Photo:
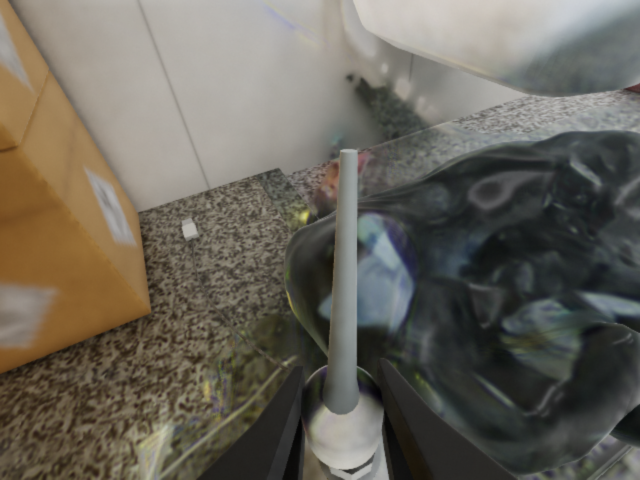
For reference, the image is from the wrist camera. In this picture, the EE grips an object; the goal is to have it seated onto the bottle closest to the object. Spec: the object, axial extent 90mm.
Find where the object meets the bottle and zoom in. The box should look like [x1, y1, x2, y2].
[220, 270, 430, 480]
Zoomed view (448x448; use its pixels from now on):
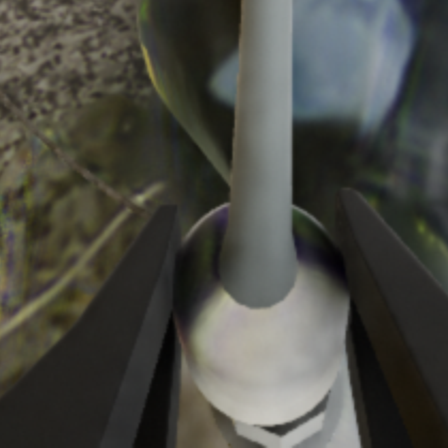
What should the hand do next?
Swing the object's tail end 3° down in the image, pivoting on its lower end. Shift the object 1.8 mm right and 2.5 mm down in the image. Then push it straight on.
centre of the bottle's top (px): [274, 361]
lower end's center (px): [262, 330]
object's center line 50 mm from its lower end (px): [251, 161]
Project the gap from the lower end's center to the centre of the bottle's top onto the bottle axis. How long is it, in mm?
Can't tell exactly when looking along the axis: about 4 to 18 mm. A side view would settle it.
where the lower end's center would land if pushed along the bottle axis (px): [263, 344]
